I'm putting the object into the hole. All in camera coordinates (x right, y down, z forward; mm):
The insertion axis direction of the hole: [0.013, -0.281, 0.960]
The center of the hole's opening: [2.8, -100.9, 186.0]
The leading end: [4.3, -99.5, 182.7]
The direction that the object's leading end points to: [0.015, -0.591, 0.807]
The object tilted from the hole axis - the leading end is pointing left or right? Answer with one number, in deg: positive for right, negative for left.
0
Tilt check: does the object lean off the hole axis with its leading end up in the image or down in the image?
Up
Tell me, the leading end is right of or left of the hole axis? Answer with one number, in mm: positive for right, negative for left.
+1.6
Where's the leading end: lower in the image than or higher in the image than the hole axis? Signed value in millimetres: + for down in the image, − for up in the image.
+0.5
